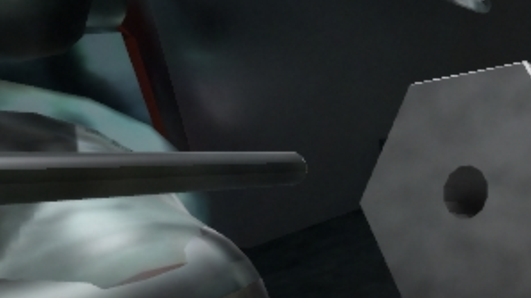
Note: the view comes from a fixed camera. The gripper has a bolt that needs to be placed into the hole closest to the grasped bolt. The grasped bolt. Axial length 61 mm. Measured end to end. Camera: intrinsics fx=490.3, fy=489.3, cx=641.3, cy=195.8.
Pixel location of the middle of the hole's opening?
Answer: x=465, y=192

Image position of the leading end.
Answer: x=297, y=168

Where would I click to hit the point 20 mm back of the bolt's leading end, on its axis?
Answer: x=87, y=175

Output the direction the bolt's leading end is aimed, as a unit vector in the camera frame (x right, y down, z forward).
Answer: [0.28, -0.09, 0.95]

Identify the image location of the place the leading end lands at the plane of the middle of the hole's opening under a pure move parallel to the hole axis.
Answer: x=411, y=183

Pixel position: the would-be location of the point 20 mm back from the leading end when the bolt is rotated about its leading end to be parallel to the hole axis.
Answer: x=79, y=138

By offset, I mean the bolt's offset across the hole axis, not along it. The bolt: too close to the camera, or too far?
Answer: Too far

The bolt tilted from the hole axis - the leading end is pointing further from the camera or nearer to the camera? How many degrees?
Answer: Further, 4°
